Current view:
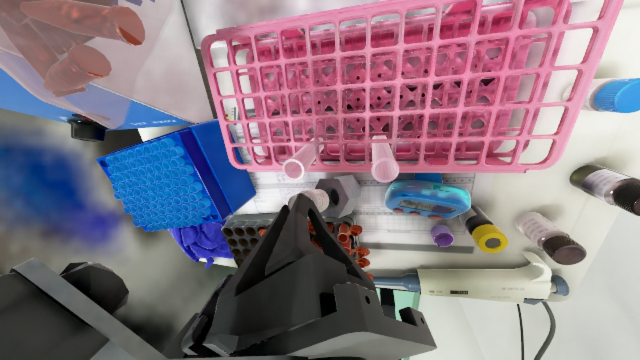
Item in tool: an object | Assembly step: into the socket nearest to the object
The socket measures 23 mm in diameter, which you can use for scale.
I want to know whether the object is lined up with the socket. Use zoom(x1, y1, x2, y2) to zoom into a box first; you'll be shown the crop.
zoom(270, 150, 370, 250)
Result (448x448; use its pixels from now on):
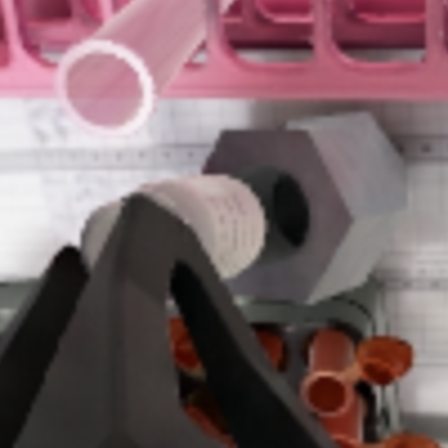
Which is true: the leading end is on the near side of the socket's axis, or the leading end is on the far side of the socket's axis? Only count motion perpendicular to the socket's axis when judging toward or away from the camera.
far side
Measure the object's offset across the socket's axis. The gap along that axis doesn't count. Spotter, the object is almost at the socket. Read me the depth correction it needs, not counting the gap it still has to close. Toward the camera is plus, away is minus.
+3.8 mm
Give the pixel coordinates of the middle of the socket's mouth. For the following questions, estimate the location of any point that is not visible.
(263, 214)
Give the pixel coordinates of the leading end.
(222, 224)
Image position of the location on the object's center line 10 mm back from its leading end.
(200, 229)
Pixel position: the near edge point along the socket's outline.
(308, 206)
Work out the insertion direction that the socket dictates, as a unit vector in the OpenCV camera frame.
[0.52, -0.01, 0.86]
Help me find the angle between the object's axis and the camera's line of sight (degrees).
27°
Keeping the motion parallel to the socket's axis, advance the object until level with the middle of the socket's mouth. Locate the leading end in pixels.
(249, 219)
